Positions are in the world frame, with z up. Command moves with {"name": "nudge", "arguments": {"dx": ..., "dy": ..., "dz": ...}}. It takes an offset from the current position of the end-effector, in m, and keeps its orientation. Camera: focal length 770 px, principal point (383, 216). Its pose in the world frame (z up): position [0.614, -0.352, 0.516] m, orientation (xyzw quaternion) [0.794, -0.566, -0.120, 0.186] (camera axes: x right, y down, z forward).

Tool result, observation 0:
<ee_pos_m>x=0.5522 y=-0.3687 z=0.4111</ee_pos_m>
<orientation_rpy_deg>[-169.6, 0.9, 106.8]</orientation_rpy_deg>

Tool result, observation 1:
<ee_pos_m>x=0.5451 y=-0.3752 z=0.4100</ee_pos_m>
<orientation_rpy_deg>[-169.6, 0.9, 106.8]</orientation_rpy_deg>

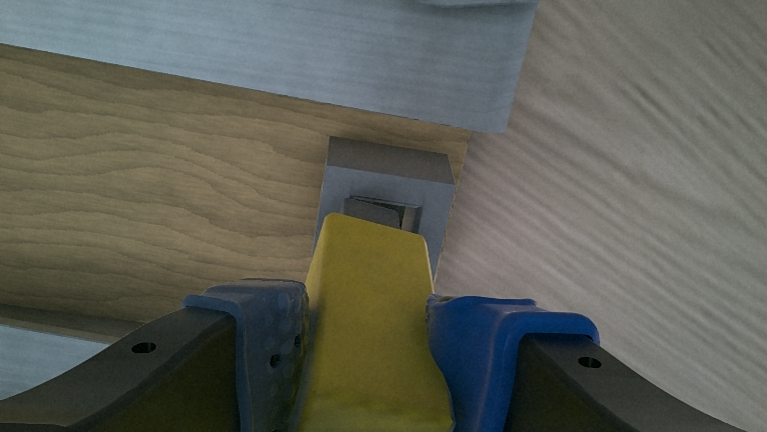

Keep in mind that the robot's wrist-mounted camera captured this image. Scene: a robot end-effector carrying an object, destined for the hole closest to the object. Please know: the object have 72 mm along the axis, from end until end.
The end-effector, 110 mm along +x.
{"name": "nudge", "arguments": {"dx": 0.1100, "dy": 0.0000, "dz": 0.0000}}
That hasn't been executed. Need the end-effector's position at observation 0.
x=0.5522 y=-0.3687 z=0.4111
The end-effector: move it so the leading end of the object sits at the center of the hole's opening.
{"name": "nudge", "arguments": {"dx": -0.0015, "dy": -0.0044, "dz": -0.0006}}
